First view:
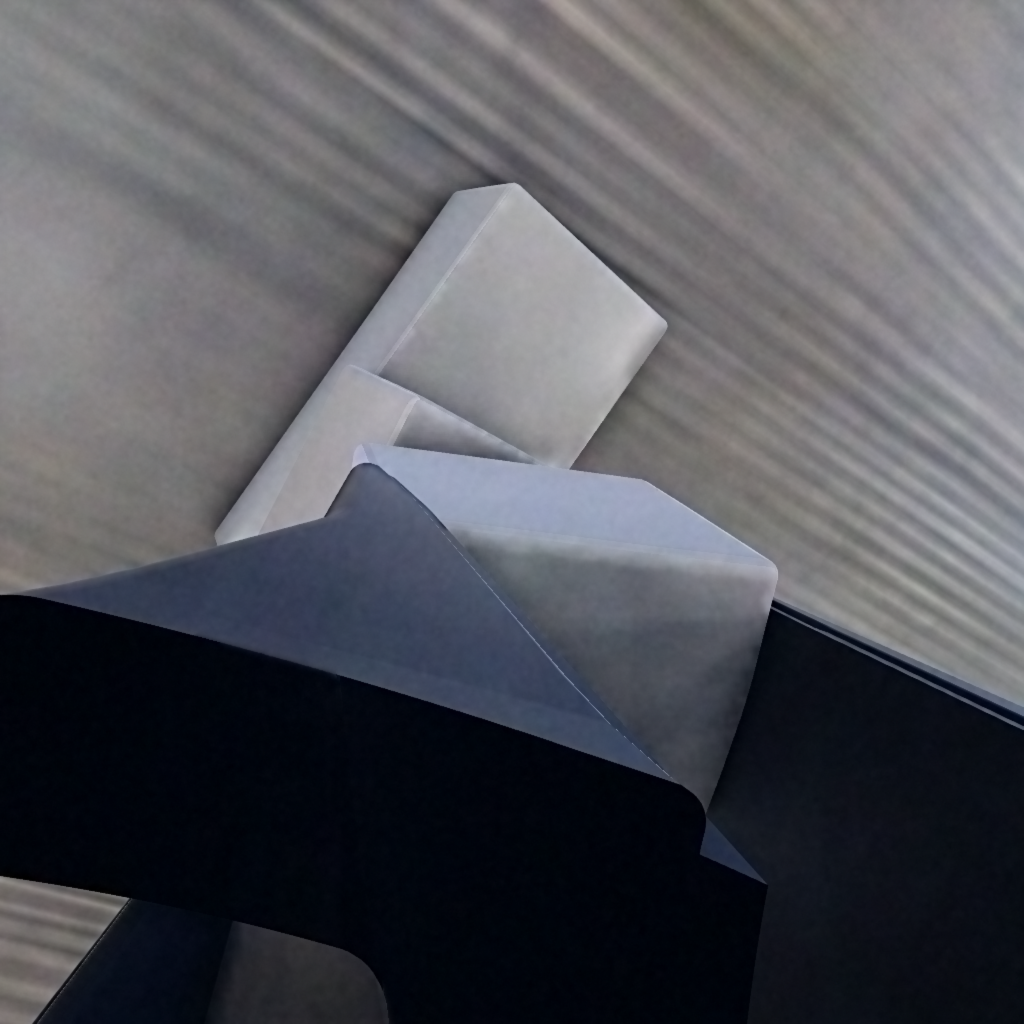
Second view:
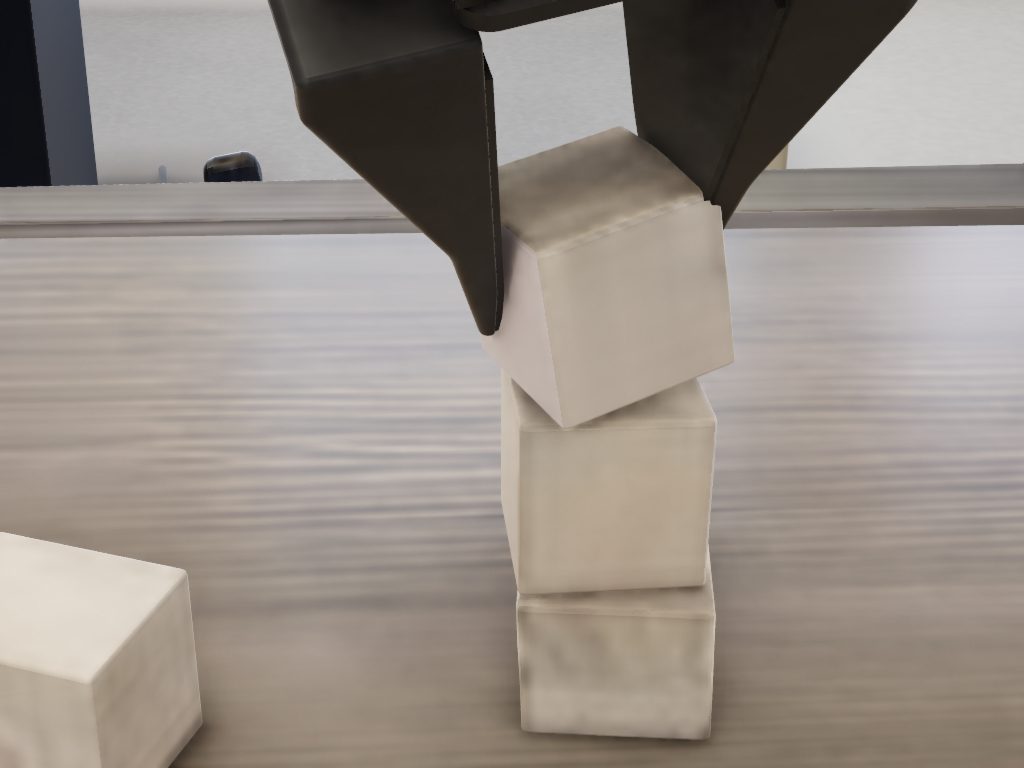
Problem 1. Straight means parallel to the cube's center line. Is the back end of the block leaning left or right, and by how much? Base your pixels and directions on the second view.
Left, 9°

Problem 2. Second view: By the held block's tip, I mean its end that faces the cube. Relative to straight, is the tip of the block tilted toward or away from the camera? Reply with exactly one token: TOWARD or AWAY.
AWAY

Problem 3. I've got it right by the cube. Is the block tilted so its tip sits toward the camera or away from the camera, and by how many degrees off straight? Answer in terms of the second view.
Tip away from the camera, 5°

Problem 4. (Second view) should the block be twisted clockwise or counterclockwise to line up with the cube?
clockwise

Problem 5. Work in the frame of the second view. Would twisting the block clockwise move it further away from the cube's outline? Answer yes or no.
No
